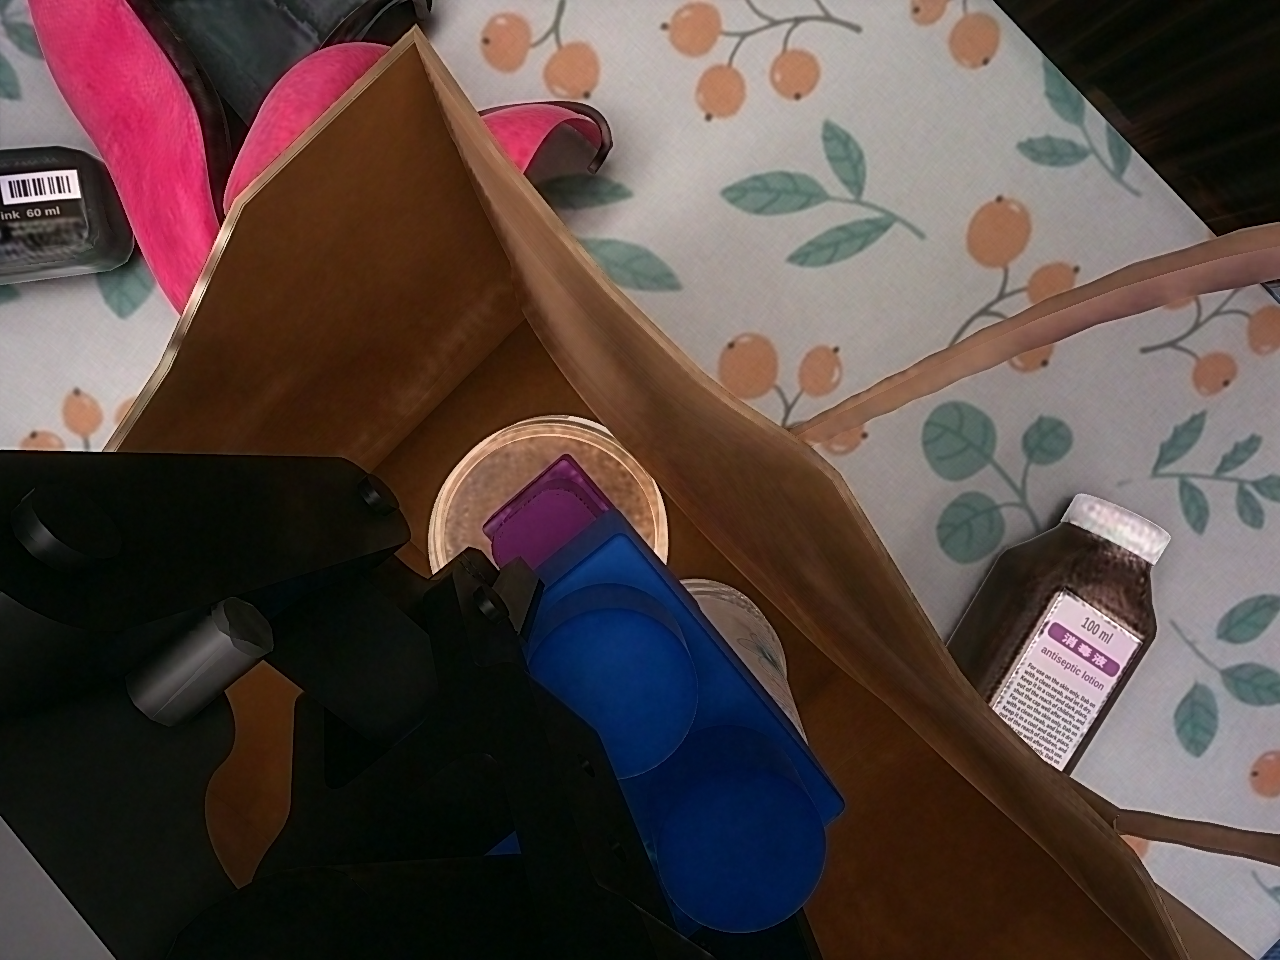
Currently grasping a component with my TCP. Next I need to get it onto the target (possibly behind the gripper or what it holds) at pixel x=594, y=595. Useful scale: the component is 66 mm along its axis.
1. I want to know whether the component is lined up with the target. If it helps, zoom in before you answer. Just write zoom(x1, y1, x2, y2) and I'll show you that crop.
zoom(170, 300, 830, 960)
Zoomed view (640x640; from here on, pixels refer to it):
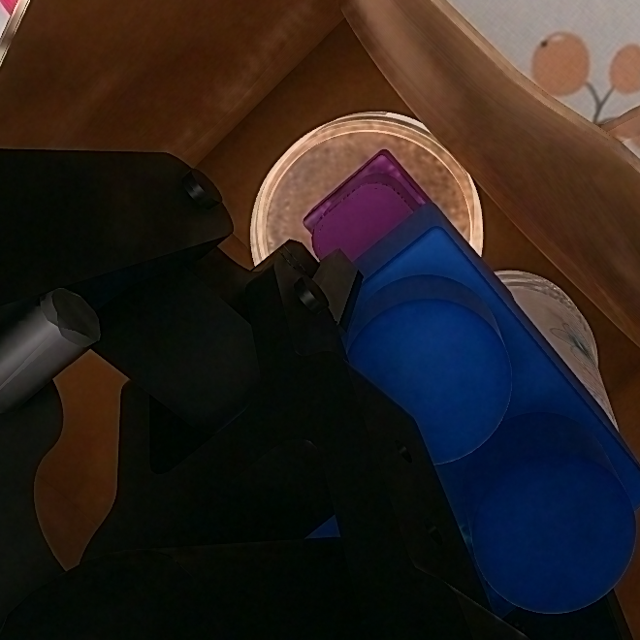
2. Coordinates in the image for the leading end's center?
[409, 399]
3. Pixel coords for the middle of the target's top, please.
[411, 286]
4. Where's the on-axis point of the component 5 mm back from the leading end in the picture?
[409, 408]
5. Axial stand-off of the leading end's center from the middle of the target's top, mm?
Can't tell exactly when looking along the axis: about 22 to 45 mm. A side view would settle it.
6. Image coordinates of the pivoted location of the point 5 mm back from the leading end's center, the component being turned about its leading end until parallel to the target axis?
[409, 408]
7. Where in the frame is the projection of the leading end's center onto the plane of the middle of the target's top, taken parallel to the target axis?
[410, 343]
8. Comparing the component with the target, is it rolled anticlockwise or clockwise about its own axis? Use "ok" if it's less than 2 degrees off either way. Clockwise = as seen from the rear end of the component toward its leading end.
ok
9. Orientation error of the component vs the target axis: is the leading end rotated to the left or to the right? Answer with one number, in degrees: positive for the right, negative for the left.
-0.9
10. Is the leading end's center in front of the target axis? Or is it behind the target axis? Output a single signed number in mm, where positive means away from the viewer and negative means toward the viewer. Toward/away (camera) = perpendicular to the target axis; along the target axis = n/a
+15
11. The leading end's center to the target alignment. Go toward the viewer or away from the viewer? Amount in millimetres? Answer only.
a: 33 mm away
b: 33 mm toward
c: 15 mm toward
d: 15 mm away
c
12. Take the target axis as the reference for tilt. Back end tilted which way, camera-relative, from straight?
Toward the camera.
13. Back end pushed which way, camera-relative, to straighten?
Away from the camera.
